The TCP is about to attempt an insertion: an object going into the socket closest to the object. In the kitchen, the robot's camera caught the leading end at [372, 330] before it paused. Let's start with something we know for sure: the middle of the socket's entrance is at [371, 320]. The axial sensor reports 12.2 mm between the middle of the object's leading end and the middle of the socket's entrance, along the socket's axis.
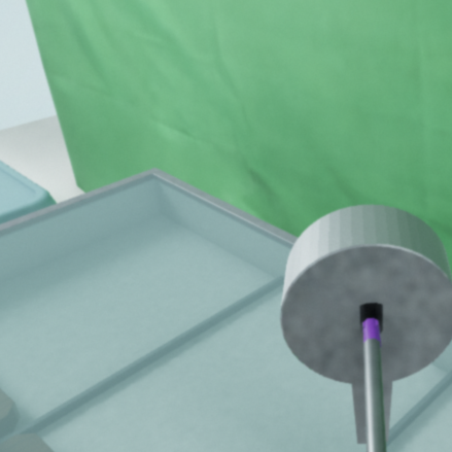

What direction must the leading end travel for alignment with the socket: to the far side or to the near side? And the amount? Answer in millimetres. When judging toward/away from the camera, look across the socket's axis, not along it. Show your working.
Leading end at [372, 330], socket at [371, 320]
Gap along the axis ≈ 12.2 mm
Pushed straight in, it lands at [370, 307]
Its miss has a component of 12.3 px to the near side
Scale that way ≈ 2.28 px/mm
Offset = 12.3 / 2.28 = 5.4 mm
Answer: Far side, 5.4 mm

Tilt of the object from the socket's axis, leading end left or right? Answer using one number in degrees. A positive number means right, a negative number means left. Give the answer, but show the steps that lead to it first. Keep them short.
Leading end at [372, 330]
30 mm back along its center line: [375, 399]
If it were straight, that would be at [376, 399]
The difference has a component of 1.1 px left
At about 3.49 px/mm, that's 1.1 / 3.49 = 0.3 mm
Its rear end leans asin(0.3 / 30) = 1° that way, so its leading end points right
Answer: 1

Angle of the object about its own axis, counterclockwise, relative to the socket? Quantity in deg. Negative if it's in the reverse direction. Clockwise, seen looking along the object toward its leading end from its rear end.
5

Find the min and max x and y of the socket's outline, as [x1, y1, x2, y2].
[359, 302, 382, 336]

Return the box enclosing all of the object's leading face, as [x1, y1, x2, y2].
[362, 316, 380, 344]
